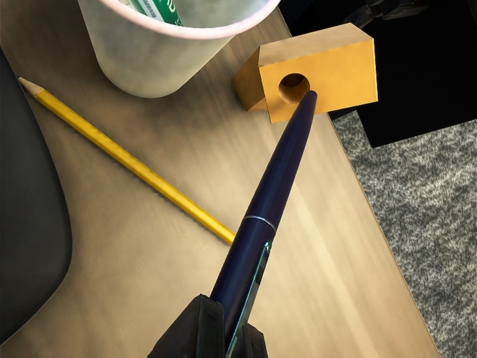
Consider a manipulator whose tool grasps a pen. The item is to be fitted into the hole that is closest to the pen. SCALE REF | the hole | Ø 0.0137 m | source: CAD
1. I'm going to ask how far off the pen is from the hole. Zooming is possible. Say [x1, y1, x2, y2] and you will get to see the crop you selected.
[260, 40, 370, 150]
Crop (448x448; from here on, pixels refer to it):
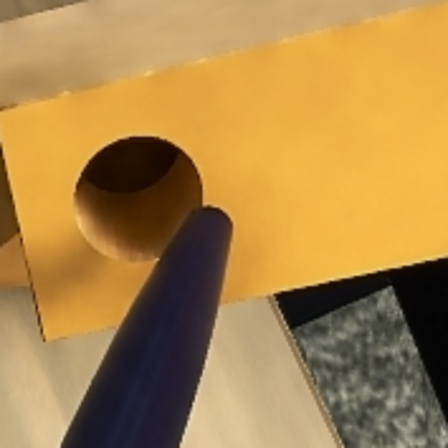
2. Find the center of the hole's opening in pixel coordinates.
(138, 200)
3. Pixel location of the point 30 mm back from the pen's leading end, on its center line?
(134, 411)
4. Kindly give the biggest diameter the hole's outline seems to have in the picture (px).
132 px
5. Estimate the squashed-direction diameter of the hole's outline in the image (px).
123 px
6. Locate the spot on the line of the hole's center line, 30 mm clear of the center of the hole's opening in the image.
(158, 298)
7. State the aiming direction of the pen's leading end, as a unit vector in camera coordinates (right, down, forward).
[0.35, -0.70, 0.63]
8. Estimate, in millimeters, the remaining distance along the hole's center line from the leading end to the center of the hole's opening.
7.4 mm
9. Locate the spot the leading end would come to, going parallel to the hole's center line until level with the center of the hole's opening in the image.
(201, 206)
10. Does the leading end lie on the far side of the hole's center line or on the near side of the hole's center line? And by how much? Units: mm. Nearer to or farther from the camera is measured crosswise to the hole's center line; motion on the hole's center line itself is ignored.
Far side, 2.7 mm
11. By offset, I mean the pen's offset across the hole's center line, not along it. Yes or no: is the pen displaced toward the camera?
No
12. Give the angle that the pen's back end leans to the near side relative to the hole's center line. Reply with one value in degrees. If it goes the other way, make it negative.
-11
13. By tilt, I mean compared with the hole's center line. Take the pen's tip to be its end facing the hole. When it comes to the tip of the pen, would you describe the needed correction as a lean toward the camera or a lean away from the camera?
Away
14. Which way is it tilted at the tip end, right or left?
right
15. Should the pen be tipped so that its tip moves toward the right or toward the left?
Its tip should move toward the left.
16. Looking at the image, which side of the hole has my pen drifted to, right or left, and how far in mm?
Right, 6.2 mm
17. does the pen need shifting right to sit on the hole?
no
